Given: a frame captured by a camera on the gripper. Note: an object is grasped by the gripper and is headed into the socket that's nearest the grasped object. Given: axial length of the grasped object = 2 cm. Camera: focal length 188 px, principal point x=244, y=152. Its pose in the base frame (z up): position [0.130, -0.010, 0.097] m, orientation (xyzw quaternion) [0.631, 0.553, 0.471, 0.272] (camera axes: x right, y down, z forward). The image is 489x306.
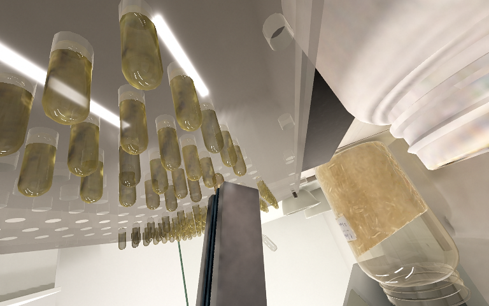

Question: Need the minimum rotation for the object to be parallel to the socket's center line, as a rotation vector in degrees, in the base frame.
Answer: [-1, 5, 0]

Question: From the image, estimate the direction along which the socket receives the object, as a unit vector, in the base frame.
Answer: [0.00, 0.00, -1.00]

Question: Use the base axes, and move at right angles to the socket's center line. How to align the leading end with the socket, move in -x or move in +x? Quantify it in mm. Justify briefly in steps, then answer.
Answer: Move right ≈ 0.7 mm, along [-0.01, 1.00, 0.00]
Move away from the camera ≈ 3.9 mm, along [1.00, 0.01, 0.00]
x: 0.7 × -0.01 + 3.9 × 1.0 = 3.9 mm
So: +x, 3.9 mm

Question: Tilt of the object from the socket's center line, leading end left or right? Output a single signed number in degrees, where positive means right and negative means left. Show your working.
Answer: Leading end at x=216, y=173
10 mm back along its center line: x=220, y=190
If it were straight, that would be at x=221, y=191
The difference has a component of 0.2 px left
At about 1.95 px/mm, that's 0.2 / 1.95 = 0.1 mm
Its rear end leans asin(0.1 / 10) = 1° that way, so its leading end points right
So: +1

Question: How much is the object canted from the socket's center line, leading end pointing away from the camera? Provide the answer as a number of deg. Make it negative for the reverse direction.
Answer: +5

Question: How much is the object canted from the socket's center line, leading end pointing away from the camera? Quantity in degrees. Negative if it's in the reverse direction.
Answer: +5

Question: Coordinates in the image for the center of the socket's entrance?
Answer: x=216, y=168

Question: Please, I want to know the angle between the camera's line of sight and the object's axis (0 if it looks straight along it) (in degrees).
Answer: 65°

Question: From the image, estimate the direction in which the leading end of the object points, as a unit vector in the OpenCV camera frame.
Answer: [-0.29, -0.83, 0.48]

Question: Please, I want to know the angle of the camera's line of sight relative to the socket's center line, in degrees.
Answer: 68°

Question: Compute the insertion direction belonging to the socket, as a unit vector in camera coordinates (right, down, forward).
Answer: [-0.29, -0.86, 0.41]

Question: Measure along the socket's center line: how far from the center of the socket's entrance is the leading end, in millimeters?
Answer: 4.4 mm

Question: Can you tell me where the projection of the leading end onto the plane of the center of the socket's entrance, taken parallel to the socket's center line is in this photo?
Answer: x=214, y=166

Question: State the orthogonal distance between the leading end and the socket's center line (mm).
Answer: 4.0 mm
